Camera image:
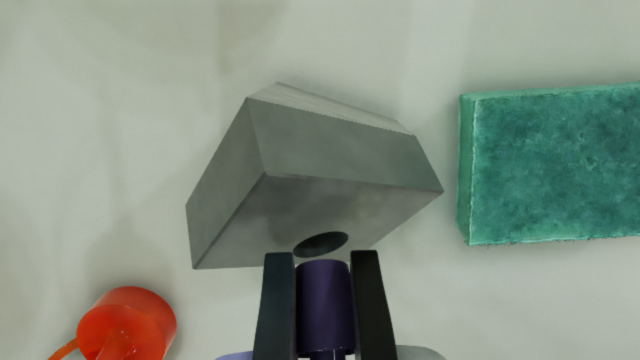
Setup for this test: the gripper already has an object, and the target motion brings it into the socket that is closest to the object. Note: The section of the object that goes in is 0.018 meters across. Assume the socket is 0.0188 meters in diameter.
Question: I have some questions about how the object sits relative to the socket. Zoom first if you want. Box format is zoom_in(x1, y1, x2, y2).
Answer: zoom_in(210, 120, 450, 360)
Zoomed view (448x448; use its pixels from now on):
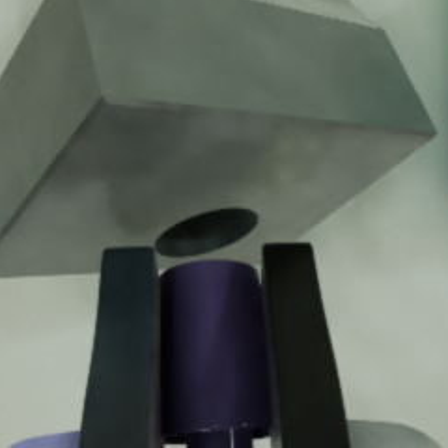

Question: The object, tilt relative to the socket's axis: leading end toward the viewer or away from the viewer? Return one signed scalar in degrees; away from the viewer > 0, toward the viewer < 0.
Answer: 0

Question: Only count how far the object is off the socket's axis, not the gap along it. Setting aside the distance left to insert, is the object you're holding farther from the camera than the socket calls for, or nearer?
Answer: Nearer

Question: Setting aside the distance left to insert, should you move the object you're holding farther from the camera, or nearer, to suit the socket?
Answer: Farther

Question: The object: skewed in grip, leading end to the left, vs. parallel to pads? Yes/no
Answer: yes
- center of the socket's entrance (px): (207,233)
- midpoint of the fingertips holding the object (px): (212,294)
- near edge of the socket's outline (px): (201,213)
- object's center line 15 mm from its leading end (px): (215,376)
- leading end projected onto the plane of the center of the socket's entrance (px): (191,216)
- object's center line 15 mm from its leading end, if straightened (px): (236,372)
